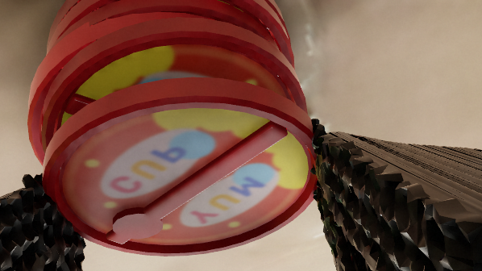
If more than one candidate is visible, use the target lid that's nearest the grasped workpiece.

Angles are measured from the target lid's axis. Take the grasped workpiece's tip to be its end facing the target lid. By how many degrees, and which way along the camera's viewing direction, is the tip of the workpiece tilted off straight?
6° toward the camera
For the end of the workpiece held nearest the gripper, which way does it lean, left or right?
left
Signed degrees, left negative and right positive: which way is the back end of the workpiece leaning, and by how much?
-3°
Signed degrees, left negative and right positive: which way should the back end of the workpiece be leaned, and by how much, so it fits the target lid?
+3°
